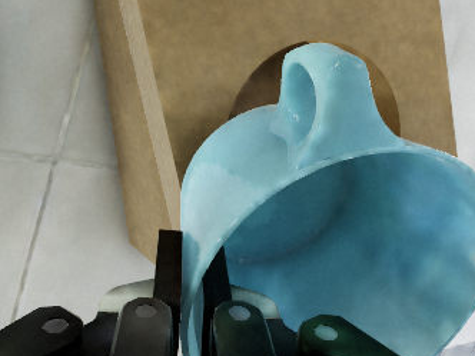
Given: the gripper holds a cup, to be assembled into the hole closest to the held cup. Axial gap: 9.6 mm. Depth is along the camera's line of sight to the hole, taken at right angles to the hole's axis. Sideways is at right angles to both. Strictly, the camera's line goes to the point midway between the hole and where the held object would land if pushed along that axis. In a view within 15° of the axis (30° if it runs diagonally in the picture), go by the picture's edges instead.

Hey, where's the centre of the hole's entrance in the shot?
x=317, y=141
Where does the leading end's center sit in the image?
x=267, y=183
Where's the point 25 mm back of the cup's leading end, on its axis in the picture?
x=294, y=222
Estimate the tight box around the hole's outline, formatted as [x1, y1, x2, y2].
[224, 40, 400, 238]
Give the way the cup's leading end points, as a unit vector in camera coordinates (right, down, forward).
[-0.31, -0.44, 0.84]
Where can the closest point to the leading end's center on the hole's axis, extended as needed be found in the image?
x=330, y=145
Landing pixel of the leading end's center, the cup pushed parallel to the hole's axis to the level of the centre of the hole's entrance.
x=256, y=177
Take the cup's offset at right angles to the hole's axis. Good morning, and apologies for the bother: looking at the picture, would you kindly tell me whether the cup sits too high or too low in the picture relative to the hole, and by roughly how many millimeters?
Too low, by 22.6 mm
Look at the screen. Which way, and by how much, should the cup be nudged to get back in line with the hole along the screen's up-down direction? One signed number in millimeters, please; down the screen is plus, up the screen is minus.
-22.6 mm
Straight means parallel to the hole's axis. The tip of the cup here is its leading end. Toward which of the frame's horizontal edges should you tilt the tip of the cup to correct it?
Toward the bottom edge
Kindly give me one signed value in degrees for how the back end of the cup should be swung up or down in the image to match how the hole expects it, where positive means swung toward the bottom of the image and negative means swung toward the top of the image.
-17°
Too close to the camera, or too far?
Too close.
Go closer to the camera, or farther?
Farther.
